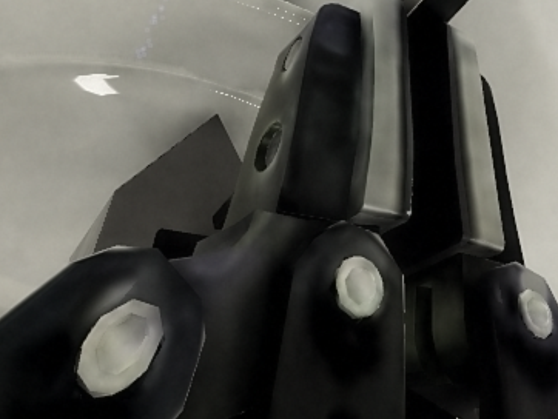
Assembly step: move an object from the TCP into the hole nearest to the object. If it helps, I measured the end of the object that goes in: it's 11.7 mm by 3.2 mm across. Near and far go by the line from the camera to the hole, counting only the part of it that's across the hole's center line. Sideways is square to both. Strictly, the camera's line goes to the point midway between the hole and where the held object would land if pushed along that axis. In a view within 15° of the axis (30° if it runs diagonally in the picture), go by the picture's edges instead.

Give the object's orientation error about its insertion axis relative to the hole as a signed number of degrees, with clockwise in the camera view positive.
-22°
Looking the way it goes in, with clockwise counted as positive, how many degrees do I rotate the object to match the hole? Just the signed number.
+22
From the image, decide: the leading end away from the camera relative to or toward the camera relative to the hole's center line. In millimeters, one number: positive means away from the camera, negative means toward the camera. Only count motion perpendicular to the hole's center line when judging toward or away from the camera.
+9
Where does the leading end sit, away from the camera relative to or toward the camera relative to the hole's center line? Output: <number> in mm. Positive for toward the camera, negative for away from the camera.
-9
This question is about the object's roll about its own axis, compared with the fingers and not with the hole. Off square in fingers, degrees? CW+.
-24°
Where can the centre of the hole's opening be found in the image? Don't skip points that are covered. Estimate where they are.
x=190, y=251
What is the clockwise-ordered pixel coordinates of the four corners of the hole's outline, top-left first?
x=157, y=227, x=228, y=239, x=224, y=275, x=147, y=265
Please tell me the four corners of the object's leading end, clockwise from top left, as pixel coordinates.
x=209, y=218, x=254, y=209, x=257, y=221, x=212, y=231
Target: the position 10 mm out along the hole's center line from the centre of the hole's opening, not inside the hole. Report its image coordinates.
x=210, y=229
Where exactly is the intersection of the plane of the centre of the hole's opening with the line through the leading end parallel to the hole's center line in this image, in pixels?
x=226, y=228
